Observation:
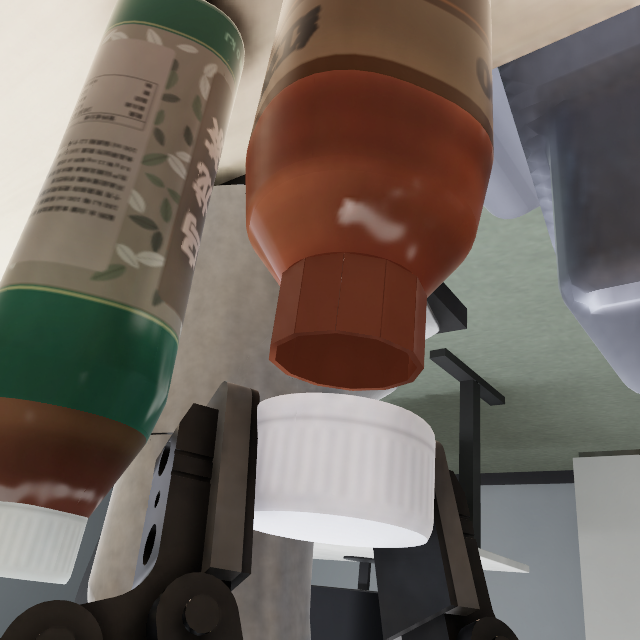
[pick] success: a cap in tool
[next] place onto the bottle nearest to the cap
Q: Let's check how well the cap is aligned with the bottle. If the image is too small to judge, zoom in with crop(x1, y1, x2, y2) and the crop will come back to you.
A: crop(170, 280, 450, 560)
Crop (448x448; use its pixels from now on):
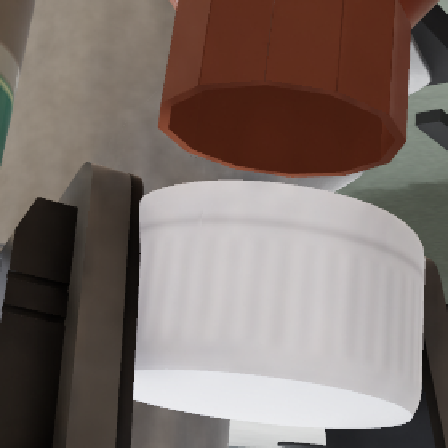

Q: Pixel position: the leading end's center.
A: x=271, y=232

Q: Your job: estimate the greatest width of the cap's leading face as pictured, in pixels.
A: 302

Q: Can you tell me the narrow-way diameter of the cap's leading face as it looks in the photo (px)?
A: 94

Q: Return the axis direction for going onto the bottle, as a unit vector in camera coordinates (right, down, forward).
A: [0.11, -0.89, 0.44]

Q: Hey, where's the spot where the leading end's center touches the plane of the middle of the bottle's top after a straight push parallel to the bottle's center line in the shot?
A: x=281, y=139

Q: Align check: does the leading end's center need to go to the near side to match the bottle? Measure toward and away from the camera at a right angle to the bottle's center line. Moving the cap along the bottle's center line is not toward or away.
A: yes

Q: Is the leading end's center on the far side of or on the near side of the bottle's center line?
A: far side

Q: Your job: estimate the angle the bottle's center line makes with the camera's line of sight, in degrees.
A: 68

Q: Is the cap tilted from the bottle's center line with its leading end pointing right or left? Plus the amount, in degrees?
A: 0 degrees

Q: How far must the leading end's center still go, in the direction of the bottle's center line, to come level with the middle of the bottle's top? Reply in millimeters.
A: 13.0 mm

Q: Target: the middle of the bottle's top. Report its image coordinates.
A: x=279, y=134

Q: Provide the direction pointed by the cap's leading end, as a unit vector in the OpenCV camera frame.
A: [0.11, -0.88, 0.46]

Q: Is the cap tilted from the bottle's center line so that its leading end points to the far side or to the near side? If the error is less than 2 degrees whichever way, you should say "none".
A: none

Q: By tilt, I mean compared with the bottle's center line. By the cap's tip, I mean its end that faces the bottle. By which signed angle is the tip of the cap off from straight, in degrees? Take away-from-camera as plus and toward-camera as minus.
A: +2°

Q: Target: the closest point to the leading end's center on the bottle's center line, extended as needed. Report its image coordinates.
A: x=269, y=228

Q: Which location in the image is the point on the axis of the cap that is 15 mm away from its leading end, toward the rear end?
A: x=259, y=351
